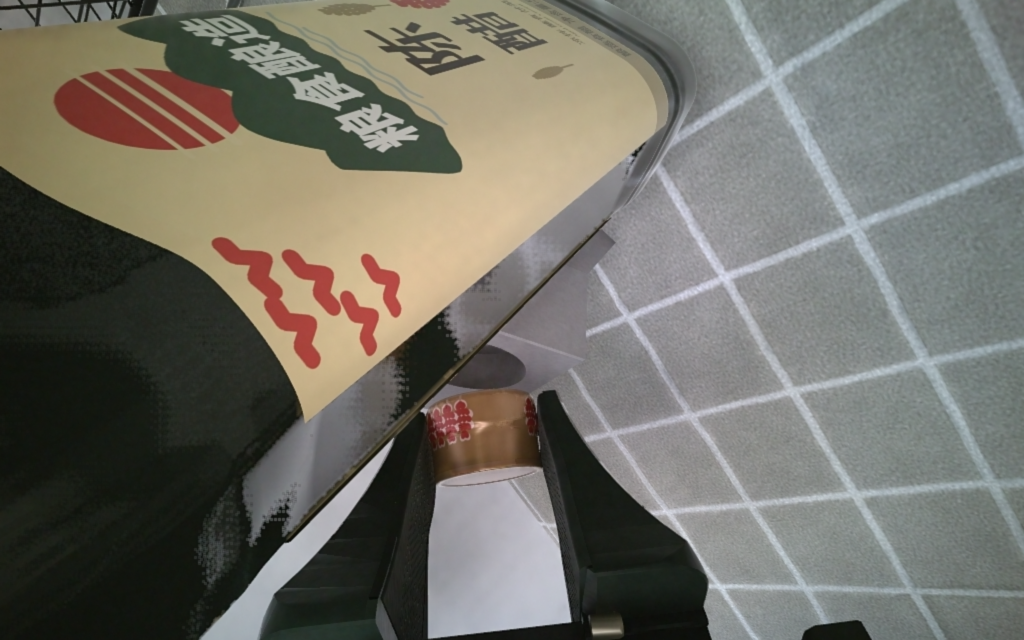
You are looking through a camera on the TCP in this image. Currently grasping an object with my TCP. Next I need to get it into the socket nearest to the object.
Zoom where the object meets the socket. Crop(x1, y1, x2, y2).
crop(330, 280, 610, 560)
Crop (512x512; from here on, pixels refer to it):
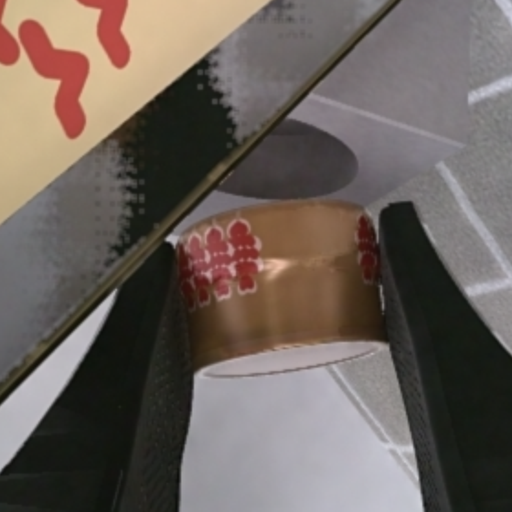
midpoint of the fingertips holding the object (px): (283, 266)
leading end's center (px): (274, 227)
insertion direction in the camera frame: [0.09, -0.86, 0.50]
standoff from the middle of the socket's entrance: 10 mm
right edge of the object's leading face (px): (370, 215)
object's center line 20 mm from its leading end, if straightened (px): (258, 344)
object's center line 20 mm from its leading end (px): (289, 347)
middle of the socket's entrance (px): (255, 159)
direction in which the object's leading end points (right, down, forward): [-0.15, -0.91, 0.39]

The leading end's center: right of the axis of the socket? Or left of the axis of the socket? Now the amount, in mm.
right, 5 mm

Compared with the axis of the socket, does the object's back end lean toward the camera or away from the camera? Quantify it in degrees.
away, 5 degrees
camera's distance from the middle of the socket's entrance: 16.9 cm

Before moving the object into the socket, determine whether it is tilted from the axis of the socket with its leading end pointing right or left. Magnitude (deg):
left, 15 degrees

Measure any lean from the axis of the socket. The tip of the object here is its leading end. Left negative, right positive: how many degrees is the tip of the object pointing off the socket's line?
-15°

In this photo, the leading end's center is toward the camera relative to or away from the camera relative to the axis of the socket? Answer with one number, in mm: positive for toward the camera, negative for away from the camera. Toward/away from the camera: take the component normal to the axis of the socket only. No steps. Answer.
-4

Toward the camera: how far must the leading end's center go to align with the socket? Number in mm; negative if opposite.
4
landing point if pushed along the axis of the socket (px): (281, 173)
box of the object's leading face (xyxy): [174, 196, 371, 253]
